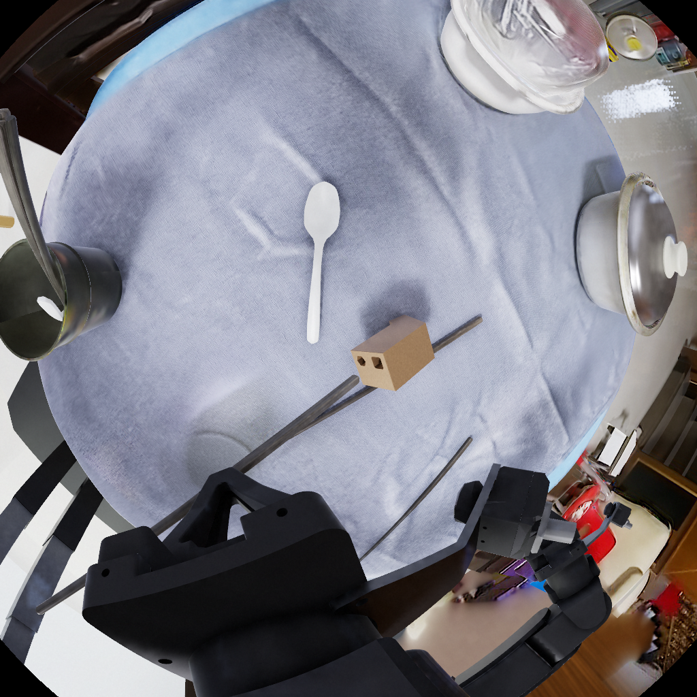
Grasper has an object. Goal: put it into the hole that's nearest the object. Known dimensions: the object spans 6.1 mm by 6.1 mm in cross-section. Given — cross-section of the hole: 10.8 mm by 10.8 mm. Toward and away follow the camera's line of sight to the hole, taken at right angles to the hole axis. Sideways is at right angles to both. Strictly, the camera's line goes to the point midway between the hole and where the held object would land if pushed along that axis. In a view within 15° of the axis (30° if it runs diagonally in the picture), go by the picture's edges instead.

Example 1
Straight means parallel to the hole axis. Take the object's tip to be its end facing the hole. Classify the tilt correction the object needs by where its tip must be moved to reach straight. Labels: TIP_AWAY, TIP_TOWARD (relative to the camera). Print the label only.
TIP_TOWARD
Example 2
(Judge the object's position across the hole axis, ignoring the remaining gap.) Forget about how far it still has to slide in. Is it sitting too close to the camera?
Yes
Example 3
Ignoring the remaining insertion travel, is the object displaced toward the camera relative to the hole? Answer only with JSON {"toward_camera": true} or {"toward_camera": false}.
{"toward_camera": true}
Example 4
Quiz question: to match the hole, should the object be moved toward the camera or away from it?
Away from it
